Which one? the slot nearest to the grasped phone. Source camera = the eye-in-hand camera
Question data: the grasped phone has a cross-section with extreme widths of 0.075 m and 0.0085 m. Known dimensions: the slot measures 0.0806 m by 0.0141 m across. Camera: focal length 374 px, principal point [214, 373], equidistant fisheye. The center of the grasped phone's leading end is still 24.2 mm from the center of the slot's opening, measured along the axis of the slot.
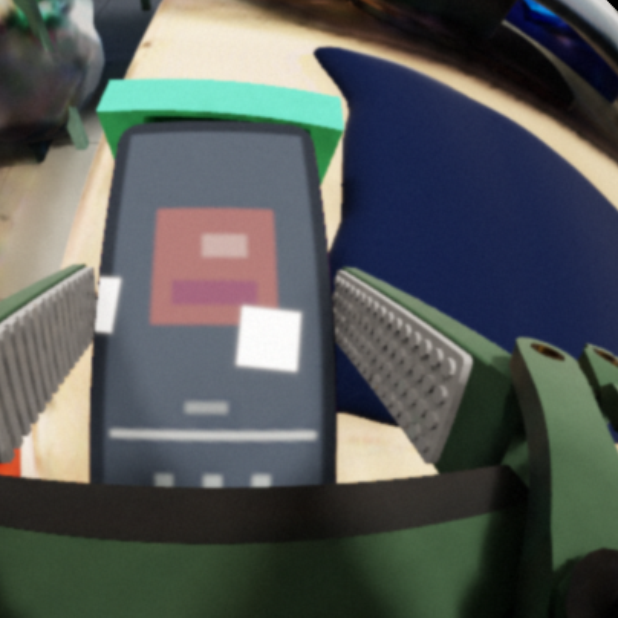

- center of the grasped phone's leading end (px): [216, 125]
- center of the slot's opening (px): [226, 129]
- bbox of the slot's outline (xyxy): [142, 115, 312, 149]
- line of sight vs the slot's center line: 45°
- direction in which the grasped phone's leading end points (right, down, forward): [0.01, -0.99, 0.13]
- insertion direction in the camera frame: [0.11, -0.98, 0.14]
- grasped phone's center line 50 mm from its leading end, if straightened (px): [199, 229]
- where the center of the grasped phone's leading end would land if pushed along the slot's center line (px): [222, 90]

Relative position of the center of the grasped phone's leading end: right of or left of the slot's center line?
left

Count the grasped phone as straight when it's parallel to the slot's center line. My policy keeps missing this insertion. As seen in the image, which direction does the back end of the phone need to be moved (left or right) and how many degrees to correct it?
Left, 6 degrees

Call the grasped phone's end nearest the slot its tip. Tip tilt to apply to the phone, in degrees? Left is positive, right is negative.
-6°

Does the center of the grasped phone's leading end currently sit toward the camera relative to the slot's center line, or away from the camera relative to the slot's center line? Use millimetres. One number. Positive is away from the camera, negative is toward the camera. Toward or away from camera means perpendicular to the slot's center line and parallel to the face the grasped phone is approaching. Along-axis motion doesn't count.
-25.0

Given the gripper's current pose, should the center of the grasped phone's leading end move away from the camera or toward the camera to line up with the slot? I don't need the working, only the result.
away
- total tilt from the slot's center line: 6°
